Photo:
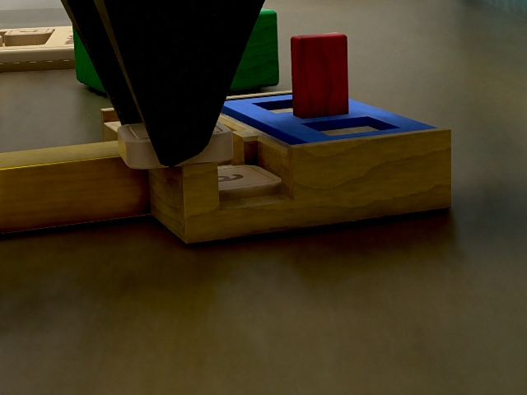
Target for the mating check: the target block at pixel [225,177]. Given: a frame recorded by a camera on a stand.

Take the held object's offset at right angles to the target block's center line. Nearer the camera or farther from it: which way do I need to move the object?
Farther from it.
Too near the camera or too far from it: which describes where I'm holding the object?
Too near the camera.
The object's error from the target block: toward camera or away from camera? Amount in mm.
Toward camera, 15.1 mm.
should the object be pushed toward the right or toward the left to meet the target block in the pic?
toward the right
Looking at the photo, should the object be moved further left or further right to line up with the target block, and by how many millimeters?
Further right, 13.3 mm
